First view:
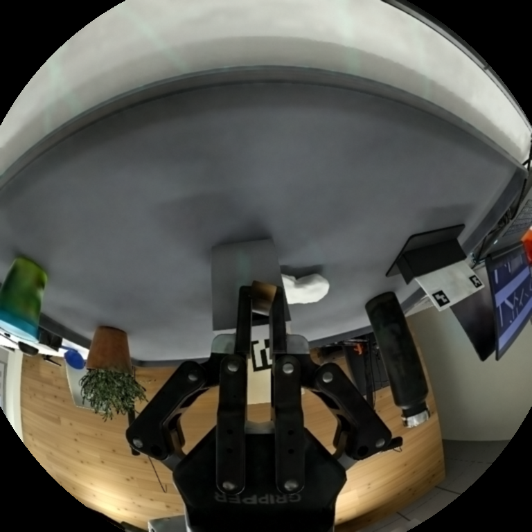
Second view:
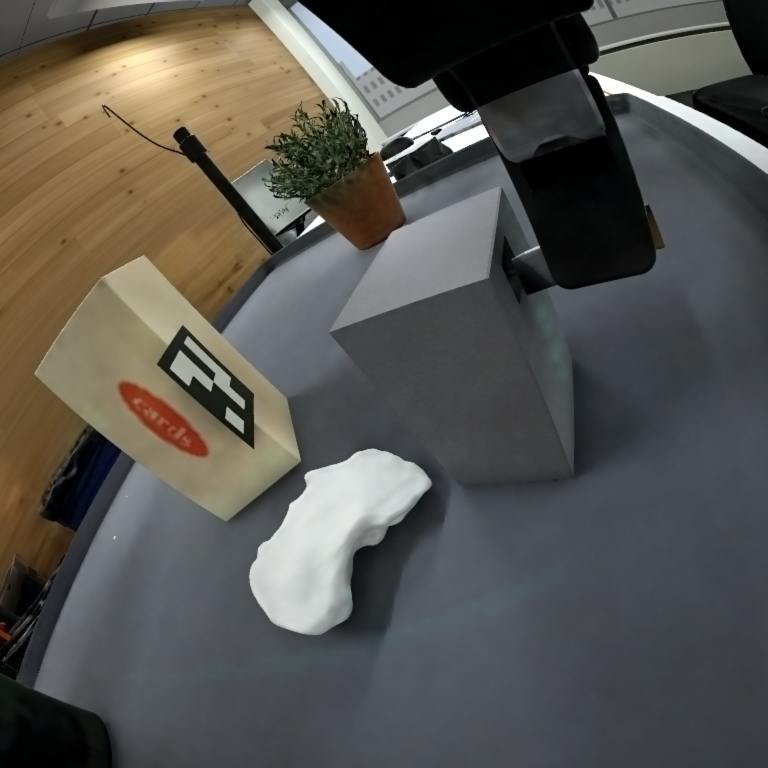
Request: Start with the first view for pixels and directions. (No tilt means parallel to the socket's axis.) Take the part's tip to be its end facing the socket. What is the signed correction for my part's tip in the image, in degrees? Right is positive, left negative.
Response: 2.9°

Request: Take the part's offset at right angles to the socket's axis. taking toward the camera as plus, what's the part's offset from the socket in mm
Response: -2 mm

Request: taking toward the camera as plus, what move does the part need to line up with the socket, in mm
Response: +2 mm

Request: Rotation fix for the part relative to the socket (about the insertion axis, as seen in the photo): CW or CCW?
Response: CCW

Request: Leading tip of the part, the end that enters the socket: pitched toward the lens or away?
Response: Away
